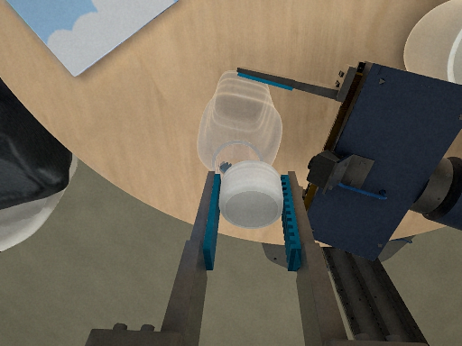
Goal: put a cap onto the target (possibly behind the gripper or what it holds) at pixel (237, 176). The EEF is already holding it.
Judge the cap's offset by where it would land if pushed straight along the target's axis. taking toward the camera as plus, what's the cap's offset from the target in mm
+1.0 mm
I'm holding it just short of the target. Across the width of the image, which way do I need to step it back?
To the left.
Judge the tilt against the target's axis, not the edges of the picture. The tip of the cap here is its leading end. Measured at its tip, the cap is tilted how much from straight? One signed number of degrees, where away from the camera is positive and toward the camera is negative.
-11°
